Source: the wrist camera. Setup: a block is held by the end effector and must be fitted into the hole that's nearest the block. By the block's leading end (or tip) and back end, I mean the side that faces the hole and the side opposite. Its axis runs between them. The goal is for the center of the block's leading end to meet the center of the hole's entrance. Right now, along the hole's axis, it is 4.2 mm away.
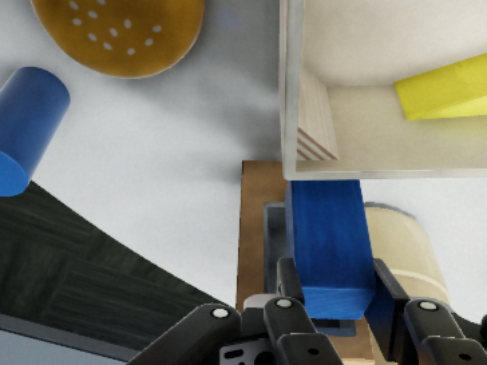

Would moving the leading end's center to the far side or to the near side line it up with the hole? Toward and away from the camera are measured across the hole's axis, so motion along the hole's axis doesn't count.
Near side
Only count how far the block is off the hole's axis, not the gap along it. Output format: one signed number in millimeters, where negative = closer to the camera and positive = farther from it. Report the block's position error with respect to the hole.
2
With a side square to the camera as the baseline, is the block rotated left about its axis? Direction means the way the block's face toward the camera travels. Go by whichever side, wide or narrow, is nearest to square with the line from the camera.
No
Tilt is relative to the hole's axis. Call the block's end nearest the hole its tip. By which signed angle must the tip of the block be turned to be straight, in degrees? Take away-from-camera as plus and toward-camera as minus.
-7°
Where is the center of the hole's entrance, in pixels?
(304, 260)
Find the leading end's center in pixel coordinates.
(319, 254)
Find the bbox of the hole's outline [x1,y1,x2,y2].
[267, 206, 351, 328]
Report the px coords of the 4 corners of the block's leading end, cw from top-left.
(284, 199), (344, 200), (361, 320), (289, 318)
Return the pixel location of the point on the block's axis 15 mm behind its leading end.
(324, 236)
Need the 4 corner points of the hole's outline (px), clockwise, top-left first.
(267, 206), (333, 209), (351, 328), (268, 324)
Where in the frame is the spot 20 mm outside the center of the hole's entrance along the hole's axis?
(310, 232)
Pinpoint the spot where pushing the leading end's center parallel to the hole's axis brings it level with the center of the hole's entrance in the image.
(317, 259)
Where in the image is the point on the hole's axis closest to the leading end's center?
(305, 255)
